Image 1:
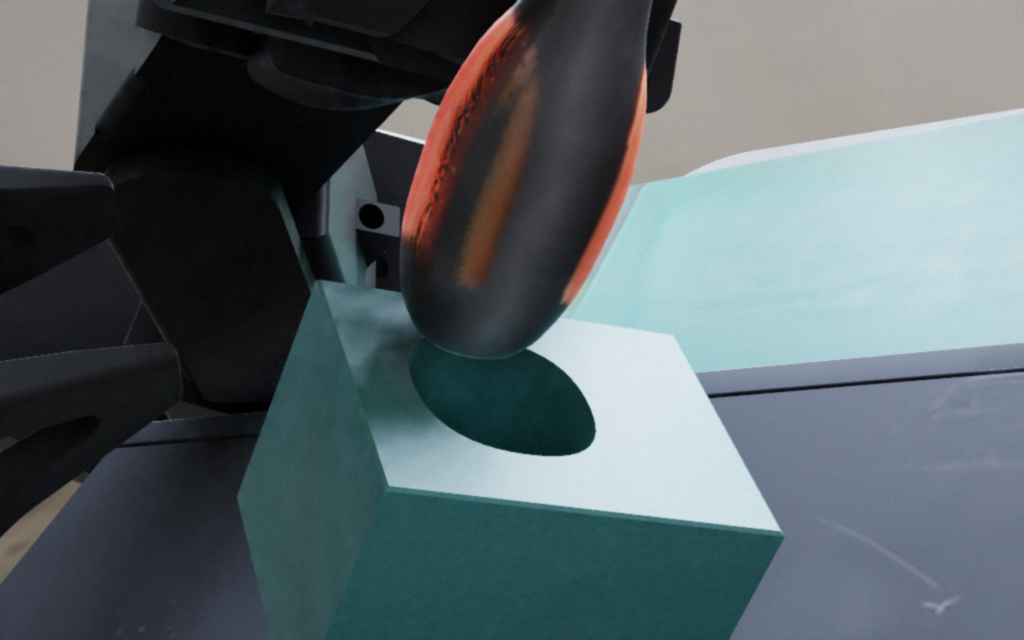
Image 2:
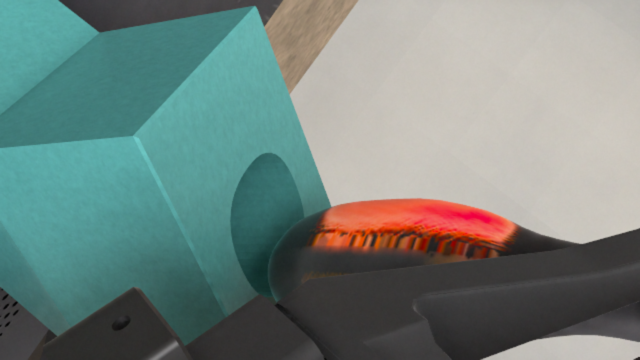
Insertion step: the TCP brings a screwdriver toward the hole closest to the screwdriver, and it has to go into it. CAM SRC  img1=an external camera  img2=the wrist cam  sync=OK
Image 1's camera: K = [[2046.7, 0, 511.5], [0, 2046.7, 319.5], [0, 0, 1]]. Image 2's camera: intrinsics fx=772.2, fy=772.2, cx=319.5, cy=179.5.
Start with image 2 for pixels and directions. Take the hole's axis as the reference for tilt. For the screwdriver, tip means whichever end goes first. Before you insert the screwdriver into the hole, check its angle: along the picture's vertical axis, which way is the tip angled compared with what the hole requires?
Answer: Up
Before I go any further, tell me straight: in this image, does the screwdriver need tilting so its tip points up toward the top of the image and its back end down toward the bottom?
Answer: No
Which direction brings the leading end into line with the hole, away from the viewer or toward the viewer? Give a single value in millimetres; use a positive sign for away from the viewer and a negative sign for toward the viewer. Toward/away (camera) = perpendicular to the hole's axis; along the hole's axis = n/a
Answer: 0.5
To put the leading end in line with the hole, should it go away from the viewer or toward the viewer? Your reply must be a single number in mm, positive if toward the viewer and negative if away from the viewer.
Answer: -0.5
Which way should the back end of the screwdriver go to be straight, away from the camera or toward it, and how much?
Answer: Away from the camera, 6 degrees.
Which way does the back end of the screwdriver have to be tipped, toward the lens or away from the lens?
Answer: Away from the lens
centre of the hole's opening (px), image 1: (502, 393)
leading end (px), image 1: (457, 338)
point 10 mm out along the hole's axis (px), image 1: (523, 344)
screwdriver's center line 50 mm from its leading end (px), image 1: (565, 62)
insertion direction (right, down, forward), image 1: [-0.34, 0.80, 0.49]
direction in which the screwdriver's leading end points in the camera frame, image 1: [-0.34, 0.86, 0.38]
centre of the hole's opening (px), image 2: (270, 224)
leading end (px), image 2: (286, 270)
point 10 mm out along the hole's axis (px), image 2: (308, 223)
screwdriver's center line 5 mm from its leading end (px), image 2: (304, 271)
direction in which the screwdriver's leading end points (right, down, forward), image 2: [-0.83, 0.01, 0.55]
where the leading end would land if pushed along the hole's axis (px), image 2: (269, 270)
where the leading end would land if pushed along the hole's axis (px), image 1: (448, 360)
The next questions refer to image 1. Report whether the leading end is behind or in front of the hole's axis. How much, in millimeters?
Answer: behind, 2.9 mm
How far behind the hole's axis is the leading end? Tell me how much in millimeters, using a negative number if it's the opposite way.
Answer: 2.9
